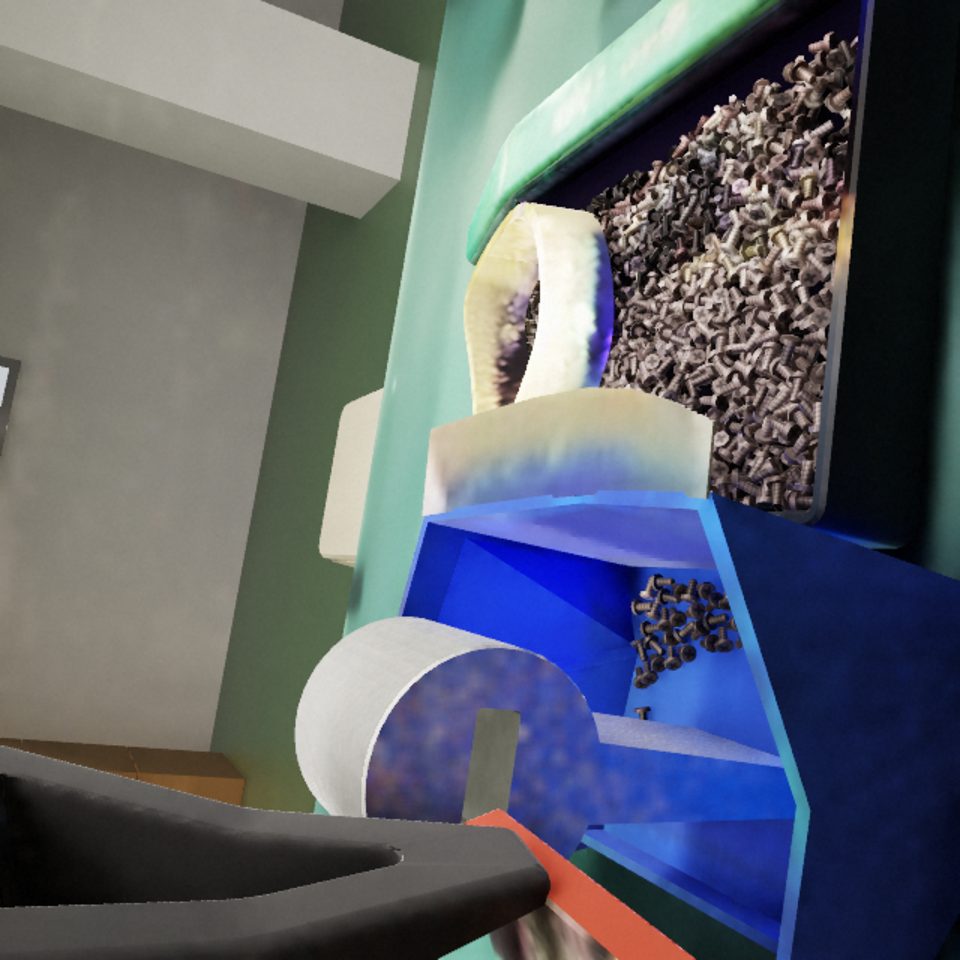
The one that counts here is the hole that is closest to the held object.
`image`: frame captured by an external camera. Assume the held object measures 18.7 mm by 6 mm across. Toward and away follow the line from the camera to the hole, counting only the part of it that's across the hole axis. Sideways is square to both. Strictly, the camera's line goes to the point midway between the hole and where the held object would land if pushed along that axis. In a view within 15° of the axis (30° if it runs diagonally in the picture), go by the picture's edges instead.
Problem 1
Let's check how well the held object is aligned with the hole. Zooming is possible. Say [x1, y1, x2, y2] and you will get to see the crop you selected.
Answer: [250, 500, 710, 960]
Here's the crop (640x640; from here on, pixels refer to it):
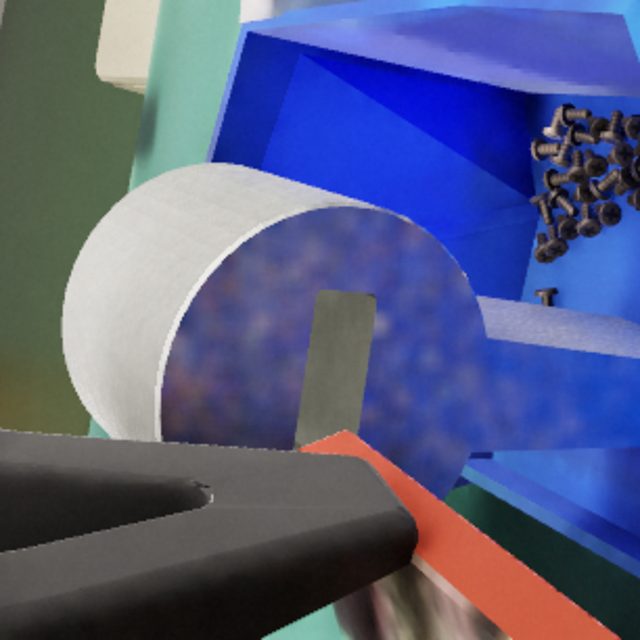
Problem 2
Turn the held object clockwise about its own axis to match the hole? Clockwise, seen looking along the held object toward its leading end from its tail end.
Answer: yes
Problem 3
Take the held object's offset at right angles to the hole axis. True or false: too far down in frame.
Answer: True
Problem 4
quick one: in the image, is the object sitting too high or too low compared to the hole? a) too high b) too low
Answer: b
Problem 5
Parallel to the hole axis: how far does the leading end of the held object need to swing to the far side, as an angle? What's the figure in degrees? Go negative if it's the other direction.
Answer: -4
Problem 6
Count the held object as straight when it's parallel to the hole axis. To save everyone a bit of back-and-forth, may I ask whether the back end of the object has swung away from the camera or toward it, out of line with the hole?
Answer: Toward
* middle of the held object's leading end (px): [343, 529]
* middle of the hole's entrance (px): [333, 388]
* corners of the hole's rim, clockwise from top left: [317, 288], [378, 294], [350, 487], [287, 486]
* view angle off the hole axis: 30°
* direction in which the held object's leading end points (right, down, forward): [-0.35, 0.04, 0.94]
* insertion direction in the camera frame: [-0.42, 0.02, 0.91]
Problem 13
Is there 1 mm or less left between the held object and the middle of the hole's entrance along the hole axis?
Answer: no
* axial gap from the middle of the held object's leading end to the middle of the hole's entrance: 8.3 mm
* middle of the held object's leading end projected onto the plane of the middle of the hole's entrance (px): [307, 499]
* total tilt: 4°
